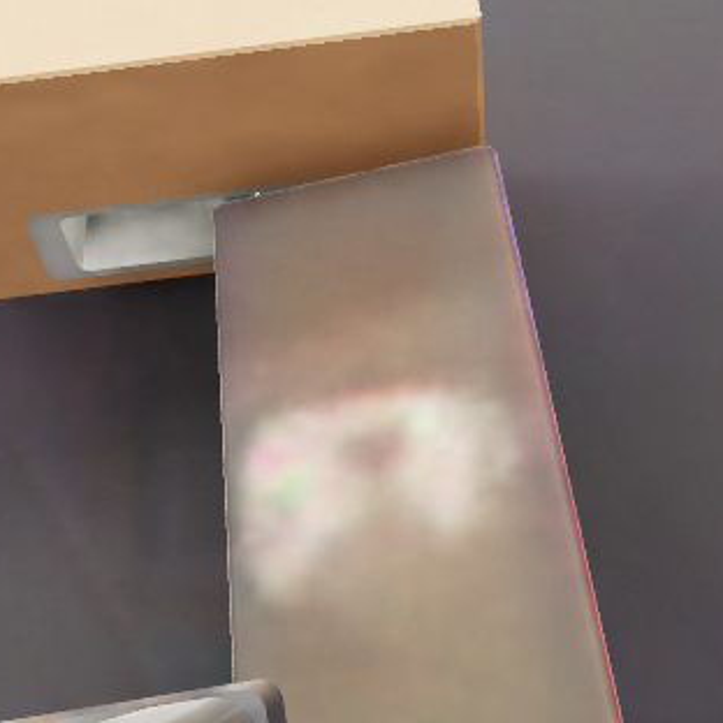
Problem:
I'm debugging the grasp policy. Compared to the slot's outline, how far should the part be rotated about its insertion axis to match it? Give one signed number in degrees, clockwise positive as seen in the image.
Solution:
7°

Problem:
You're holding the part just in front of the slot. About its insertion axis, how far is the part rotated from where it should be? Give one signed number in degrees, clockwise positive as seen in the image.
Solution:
-7°

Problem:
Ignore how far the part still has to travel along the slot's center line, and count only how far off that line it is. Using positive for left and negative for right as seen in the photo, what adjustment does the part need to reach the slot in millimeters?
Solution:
+28.1 mm

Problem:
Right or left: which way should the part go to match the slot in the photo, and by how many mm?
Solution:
Left, 28.1 mm

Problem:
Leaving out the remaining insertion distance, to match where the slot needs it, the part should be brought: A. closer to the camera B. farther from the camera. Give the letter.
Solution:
B

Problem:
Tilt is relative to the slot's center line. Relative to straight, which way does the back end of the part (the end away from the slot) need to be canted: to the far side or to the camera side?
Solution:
Camera side

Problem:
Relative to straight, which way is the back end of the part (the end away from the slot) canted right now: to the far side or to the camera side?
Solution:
Far side
